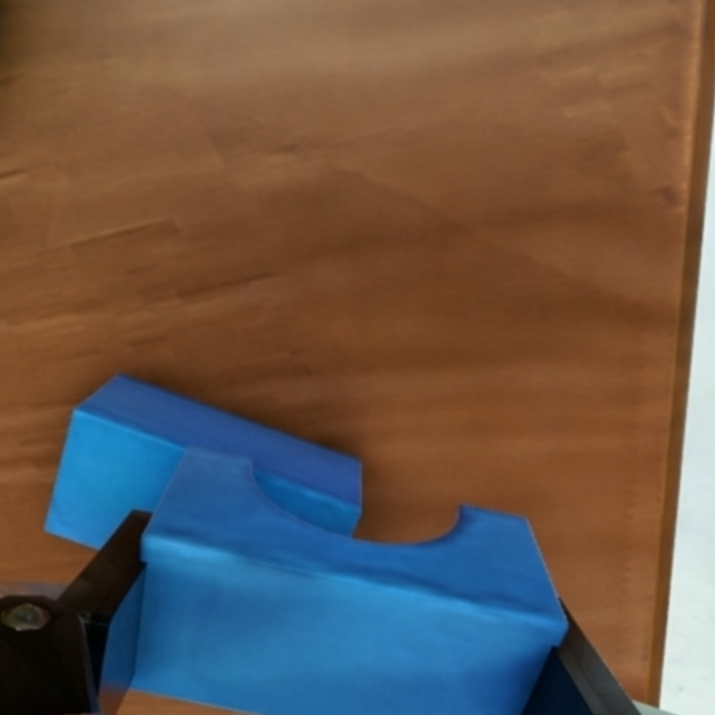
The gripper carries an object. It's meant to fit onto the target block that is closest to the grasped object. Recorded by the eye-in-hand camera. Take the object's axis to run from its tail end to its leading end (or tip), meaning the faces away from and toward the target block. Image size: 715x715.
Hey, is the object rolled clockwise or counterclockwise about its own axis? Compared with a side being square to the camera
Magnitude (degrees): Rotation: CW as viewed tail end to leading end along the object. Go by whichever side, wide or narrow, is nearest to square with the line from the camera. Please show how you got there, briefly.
Across its leading end, its midline runs from (179, 514) to (502, 582)
Square to the camera, that would run from (178, 537) to (508, 559)
So it's rolled about 9° clockwise
=> clockwise, 9 degrees
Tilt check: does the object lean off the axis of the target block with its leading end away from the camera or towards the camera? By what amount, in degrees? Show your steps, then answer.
If it were straight, the object would be seen about 28° from end-on
It's seen about 33° from end-on
Its tail end leans 33 - 28 = 5° away from the camera, so its leading end points towards the camera
=> towards, 5 degrees
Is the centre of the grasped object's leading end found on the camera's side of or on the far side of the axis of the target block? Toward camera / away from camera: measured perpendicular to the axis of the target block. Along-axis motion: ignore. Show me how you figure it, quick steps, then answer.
Leading end at (341, 548), target block at (199, 521)
Gap along the axis ≈ 11.9 mm
Pushed straight on, it lands at (342, 519)
Its miss has a component of 38.2 px towards the camera
Scale that way ≈ 4.46 px/mm
Offset = 38.2 / 4.46 = 8.6 mm
=> camera's side
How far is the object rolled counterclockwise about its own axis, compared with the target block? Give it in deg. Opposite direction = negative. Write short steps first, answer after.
Across its leading end, its midline runs from (179, 514) to (502, 582)
Matched to the target block, that would run from (183, 495) to (493, 600)
So it's rolled about 8° counterclockwise
=> 8
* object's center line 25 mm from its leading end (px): (335, 640)
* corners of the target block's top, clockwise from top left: (71, 406), (365, 510), (315, 626), (41, 532)
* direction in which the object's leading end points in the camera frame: [0.08, -0.44, 0.89]
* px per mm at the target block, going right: 5.0
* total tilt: 5 degrees
